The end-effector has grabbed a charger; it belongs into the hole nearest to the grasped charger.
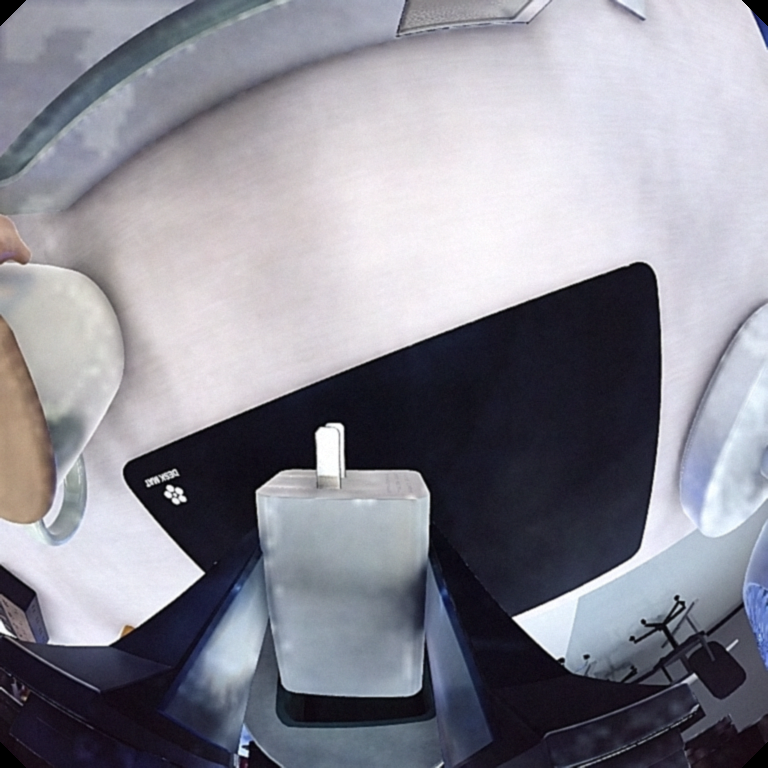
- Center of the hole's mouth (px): [356, 673]
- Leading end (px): [353, 666]
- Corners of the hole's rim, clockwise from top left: [289, 630], [419, 623], [437, 713], [283, 721]
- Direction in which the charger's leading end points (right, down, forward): [0.01, 1.00, -0.03]
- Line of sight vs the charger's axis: 47°
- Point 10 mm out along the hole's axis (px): [353, 663]
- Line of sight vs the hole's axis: 22°
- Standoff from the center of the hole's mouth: 7.0 mm
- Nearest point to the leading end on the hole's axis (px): [354, 666]
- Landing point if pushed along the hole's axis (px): [355, 672]
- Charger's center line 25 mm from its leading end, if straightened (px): [345, 634]

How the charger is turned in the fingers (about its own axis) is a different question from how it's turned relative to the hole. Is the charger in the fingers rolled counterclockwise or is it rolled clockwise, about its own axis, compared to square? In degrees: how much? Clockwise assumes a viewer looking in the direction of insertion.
0°

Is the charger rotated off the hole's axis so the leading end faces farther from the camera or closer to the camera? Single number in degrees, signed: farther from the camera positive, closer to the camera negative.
-24

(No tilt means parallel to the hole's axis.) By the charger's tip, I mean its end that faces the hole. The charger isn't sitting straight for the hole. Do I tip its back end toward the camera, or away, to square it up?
Toward

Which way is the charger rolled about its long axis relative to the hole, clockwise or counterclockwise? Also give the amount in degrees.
4° clockwise

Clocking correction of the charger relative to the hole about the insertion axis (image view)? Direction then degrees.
CCW 4 deg
